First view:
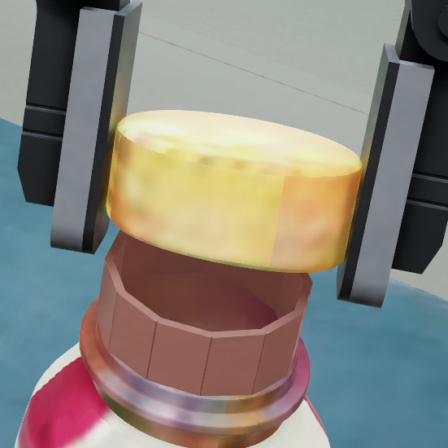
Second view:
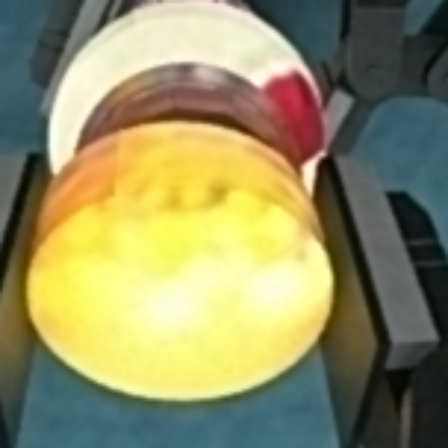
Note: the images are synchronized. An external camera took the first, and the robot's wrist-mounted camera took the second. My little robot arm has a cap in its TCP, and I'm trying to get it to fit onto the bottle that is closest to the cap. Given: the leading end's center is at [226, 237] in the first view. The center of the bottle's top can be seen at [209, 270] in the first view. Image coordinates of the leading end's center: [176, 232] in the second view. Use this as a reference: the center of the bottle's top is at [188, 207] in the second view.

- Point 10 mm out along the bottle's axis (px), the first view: [218, 219]
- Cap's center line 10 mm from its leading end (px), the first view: [236, 176]
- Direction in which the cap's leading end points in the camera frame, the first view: [-0.14, 0.94, 0.30]
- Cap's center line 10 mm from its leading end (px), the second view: [176, 279]
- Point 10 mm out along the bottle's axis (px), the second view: [188, 229]
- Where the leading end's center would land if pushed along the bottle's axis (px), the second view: [176, 219]
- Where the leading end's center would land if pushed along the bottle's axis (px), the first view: [221, 265]
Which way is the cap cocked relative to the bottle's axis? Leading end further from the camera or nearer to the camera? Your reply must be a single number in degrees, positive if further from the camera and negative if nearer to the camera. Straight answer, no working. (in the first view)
-18
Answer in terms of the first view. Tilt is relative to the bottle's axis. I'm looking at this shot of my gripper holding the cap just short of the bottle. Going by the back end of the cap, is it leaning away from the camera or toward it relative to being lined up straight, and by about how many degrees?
Away from the camera, 18°
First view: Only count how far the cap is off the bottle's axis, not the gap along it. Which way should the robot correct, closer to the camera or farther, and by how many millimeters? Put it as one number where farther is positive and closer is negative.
-2.0 mm
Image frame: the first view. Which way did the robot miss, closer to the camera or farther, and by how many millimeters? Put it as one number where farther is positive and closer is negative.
+2.0 mm
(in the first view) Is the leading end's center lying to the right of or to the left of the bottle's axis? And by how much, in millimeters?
1.7 mm right
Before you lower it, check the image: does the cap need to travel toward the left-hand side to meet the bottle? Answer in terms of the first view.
Yes
